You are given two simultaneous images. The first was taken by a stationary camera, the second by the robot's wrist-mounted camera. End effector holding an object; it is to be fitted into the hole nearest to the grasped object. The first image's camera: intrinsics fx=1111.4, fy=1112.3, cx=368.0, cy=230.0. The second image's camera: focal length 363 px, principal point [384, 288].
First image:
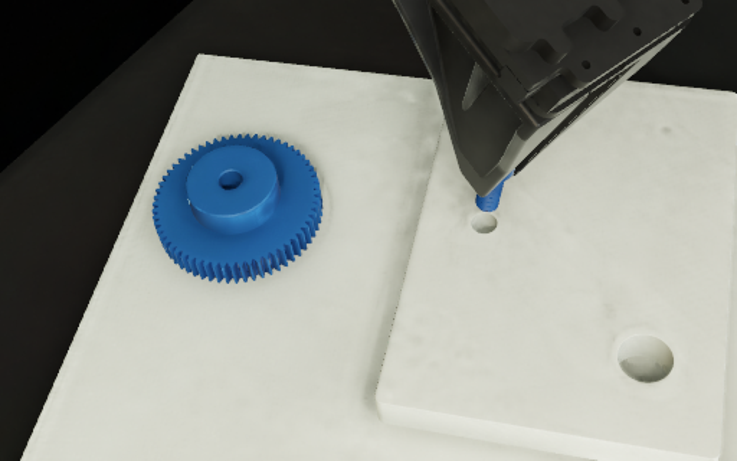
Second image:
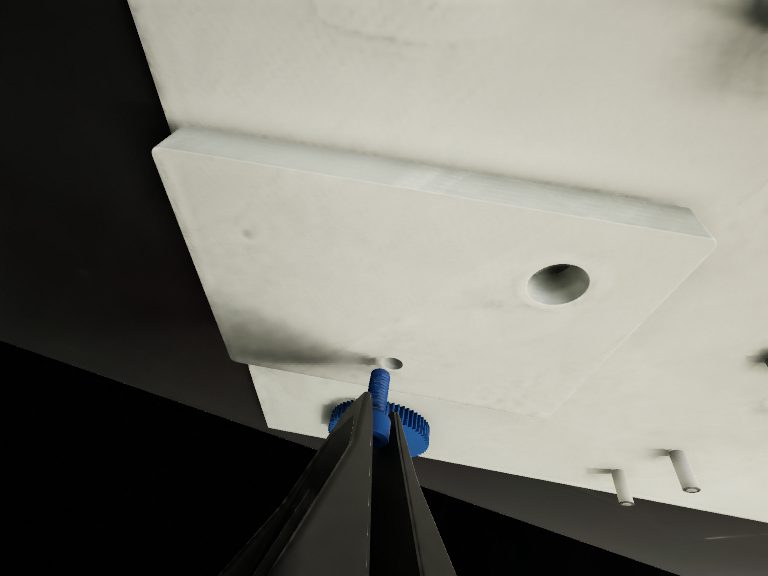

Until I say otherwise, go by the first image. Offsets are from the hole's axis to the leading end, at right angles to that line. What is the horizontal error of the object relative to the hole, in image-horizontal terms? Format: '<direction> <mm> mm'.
right 1 mm
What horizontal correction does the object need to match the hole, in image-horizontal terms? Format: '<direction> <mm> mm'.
left 1 mm
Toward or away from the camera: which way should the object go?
Toward the camera
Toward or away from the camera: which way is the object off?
Away from the camera
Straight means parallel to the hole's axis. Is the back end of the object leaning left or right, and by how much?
Right, 8°
